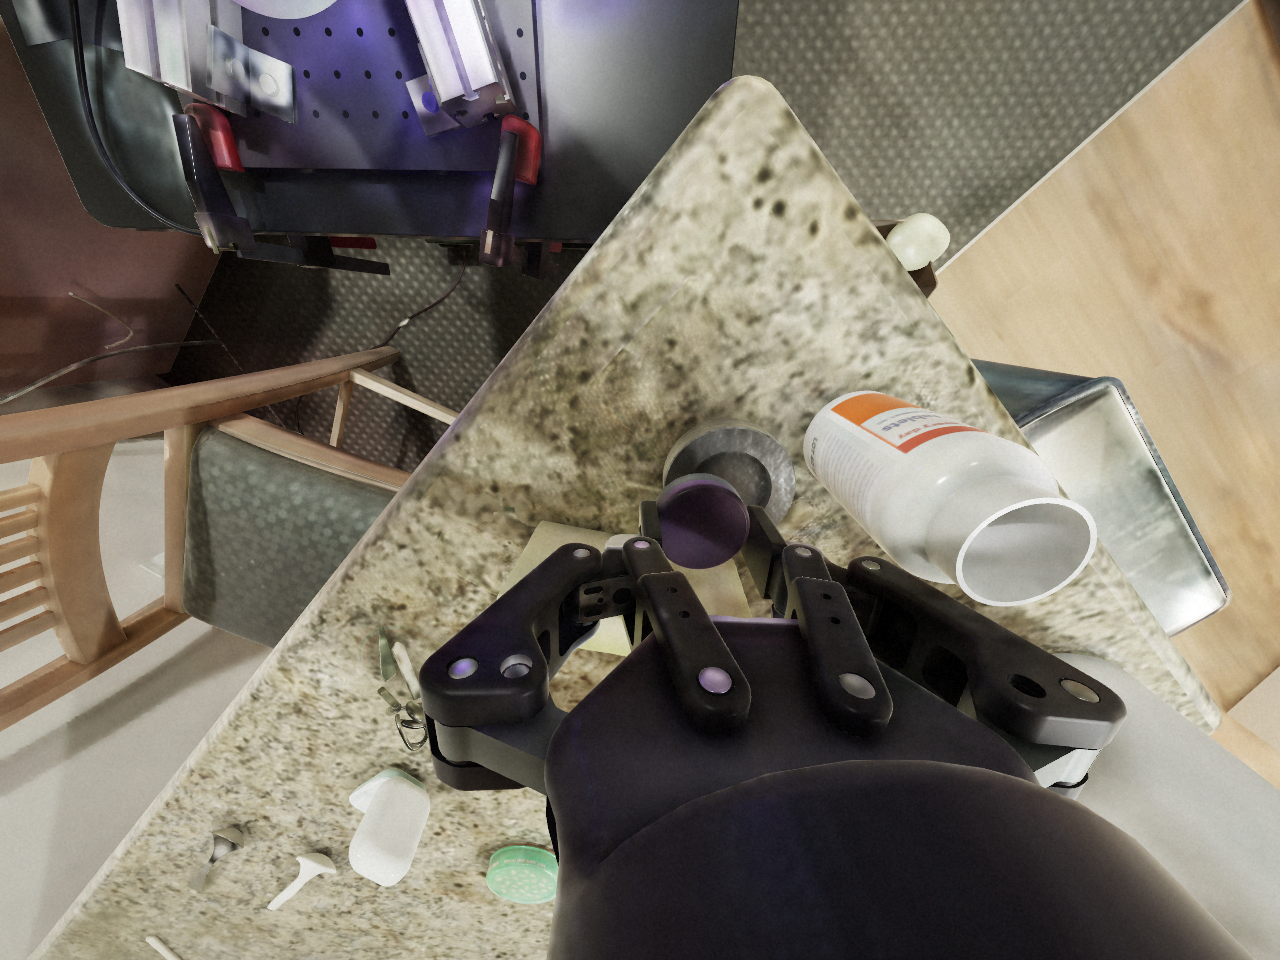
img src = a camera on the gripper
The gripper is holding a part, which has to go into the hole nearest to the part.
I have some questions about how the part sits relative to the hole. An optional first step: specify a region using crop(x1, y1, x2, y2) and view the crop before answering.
crop(620, 370, 860, 610)
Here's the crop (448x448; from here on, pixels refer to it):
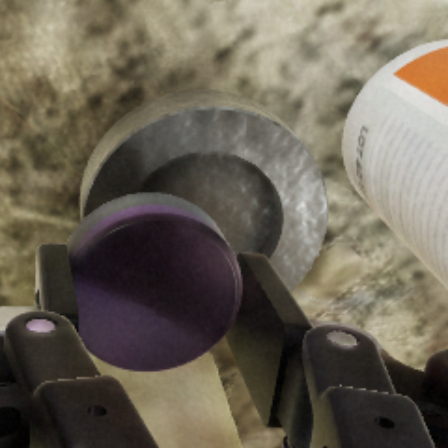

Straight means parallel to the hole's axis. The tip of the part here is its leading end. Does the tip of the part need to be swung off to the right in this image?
Yes.

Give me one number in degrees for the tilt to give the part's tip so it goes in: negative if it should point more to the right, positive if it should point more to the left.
-4°
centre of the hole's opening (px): (203, 225)
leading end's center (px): (143, 270)
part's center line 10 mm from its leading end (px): (150, 290)
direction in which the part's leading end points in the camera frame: [-0.03, -0.38, 0.93]
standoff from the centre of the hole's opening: 25 mm
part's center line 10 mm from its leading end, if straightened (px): (147, 291)
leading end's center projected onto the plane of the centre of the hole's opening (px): (135, 225)
